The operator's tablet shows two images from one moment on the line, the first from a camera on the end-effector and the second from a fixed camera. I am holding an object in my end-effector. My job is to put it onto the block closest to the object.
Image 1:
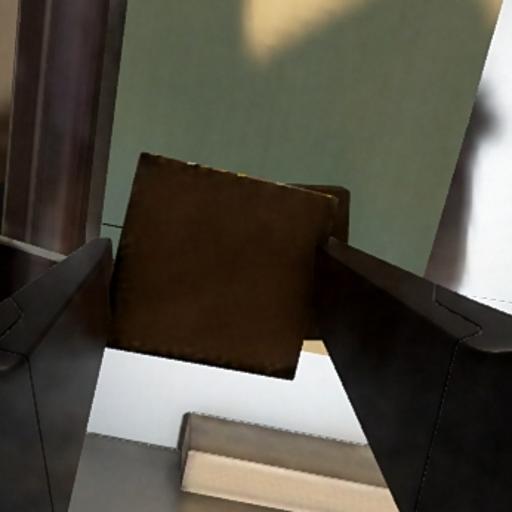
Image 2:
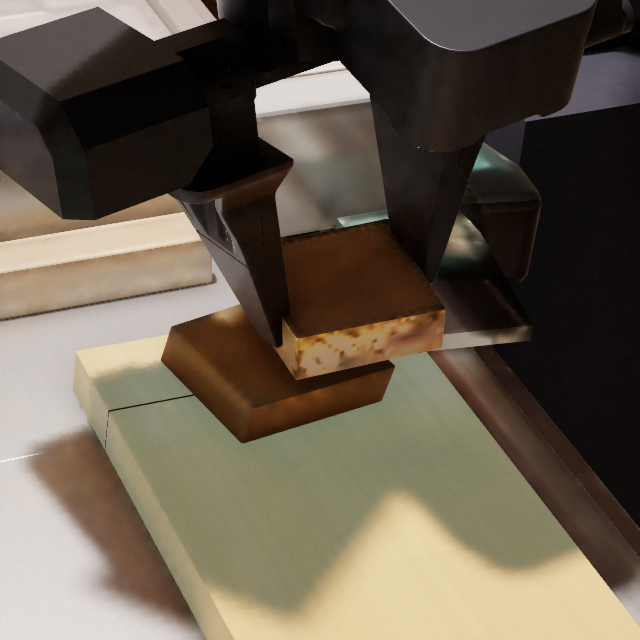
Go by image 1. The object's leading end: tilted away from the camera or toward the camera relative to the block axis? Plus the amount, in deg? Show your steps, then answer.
Leading end at (206, 254)
10 mm back along its center line: (209, 271)
If it were straight, that would be at (207, 270)
The difference has a component of 1.3 px away from the camera
At about 4.03 px/mm, that's 1.3 / 4.03 = 0.3 mm
Its tail end leans asin(0.3 / 10) = 2° that way, so its leading end points toward the camera
=> toward, 2 degrees
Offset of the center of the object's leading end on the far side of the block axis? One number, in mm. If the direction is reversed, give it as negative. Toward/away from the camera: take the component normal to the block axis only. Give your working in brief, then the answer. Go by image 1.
Image 1: leading end at (206, 254), block at (261, 265)
Image 2: leading end at (339, 320), block at (282, 344)
Let g be the gap along the axis, d the offset away from image 1's camera, and s the offset to the right in image 1
s ≈ -13.7 mm
In image 1 it looks -6.2 mm out along the axis: 0.4 g + 0.91 d + 0.12 s = -6.2
In image 2 it looks 8.4 mm out along the axis: 0.8 g + 0.42 d - 0.42 s = 8.4
Solving: g = 7.7 mm, d = -8.4 mm
=> -8.4
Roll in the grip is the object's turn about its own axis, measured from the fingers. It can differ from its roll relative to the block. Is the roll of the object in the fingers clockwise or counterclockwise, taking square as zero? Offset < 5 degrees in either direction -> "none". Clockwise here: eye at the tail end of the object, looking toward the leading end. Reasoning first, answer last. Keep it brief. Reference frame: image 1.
Across its leading end, its midline runs from (117, 234) to (294, 274)
Square in the fingers, that would run from (115, 256) to (298, 252)
So it's rolled about 15° clockwise
=> clockwise
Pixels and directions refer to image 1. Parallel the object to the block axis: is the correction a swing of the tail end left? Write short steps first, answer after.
Leading end at (206, 254)
10 mm back along its center line: (209, 271)
If it were straight, that would be at (207, 270)
The difference has a component of 2.6 px right
At about 4.27 px/mm, that's 2.6 / 4.27 = 0.6 mm
Its tail end leans asin(0.6 / 10) = 3° that way, so its leading end points left
=> yes
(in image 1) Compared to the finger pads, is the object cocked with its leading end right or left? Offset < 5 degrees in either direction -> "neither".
neither
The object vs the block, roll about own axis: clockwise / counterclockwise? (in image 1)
clockwise
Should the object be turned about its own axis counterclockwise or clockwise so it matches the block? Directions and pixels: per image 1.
counterclockwise
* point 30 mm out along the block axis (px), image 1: (279, 321)
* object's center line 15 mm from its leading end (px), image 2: (340, 276)
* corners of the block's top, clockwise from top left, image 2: (168, 324), (303, 280), (397, 364), (258, 414)
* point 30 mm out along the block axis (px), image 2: (290, 257)
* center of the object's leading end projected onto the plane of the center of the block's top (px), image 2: (337, 341)
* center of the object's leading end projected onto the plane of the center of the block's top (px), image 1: (206, 244)
